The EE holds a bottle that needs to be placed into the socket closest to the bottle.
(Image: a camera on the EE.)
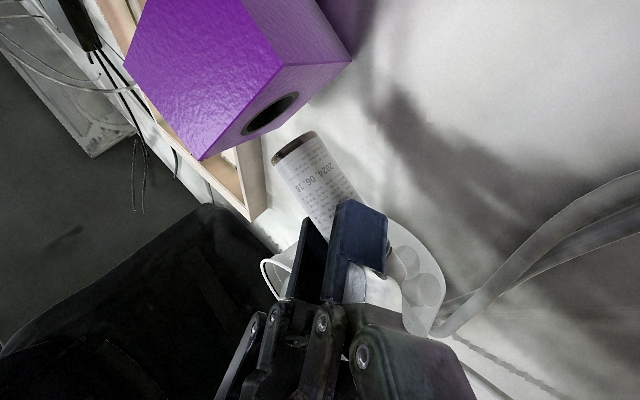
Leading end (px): (291, 144)
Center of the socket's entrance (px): (270, 114)
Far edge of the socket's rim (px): (273, 119)
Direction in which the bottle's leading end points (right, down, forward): [-0.57, -0.82, -0.10]
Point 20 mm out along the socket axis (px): (297, 152)
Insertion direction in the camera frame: [-0.58, -0.80, -0.15]
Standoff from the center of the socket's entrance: 15.9 mm
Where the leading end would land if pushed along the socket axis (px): (269, 113)
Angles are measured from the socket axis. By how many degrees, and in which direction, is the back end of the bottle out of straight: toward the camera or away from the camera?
3°, toward the camera
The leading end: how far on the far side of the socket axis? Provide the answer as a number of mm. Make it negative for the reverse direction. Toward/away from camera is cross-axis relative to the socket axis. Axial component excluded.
-2.5
